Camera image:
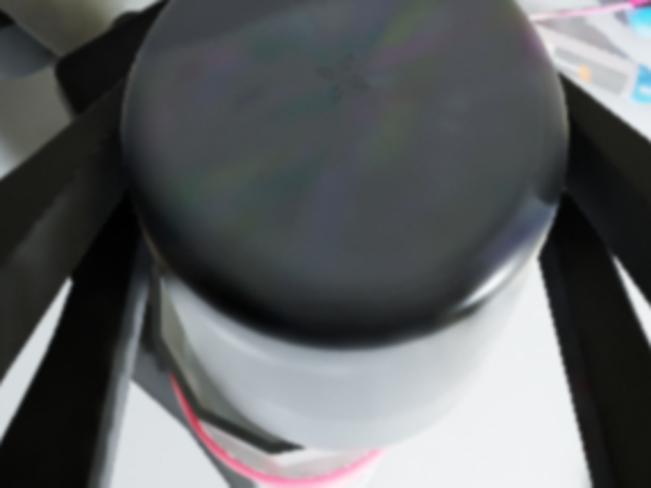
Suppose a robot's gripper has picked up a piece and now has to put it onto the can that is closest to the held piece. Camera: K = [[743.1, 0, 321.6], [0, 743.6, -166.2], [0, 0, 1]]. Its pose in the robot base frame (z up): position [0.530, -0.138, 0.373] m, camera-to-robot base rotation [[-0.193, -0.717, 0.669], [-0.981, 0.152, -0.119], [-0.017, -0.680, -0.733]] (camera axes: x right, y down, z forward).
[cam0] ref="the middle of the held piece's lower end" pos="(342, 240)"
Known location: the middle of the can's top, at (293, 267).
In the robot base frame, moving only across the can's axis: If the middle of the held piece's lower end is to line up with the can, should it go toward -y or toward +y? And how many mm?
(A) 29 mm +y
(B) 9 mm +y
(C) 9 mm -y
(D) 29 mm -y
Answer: B
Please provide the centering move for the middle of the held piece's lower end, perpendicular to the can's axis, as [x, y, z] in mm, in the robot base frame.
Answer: [-1.2, 8.6, 0.0]
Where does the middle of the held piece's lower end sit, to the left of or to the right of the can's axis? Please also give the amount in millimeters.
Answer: 8 mm right
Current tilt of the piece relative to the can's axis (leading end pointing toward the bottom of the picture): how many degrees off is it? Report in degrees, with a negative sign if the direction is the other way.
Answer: +5.2
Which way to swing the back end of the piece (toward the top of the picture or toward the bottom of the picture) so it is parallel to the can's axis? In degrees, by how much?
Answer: 5.2° down
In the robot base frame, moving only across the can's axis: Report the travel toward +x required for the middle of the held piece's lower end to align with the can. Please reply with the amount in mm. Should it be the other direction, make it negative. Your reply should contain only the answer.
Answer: -1
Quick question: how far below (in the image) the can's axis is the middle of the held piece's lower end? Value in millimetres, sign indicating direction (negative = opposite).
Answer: -3
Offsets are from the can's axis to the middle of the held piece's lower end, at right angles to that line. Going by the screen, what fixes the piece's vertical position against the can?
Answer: Bring it lower
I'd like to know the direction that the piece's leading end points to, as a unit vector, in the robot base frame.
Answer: [-0.09, 0.02, -1.00]
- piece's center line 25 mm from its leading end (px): (342, 172)
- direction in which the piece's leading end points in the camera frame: [0.02, 0.74, 0.67]
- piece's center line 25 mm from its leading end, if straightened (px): (342, 189)
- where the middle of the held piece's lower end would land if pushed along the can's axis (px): (342, 248)
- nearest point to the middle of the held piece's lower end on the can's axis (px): (291, 259)
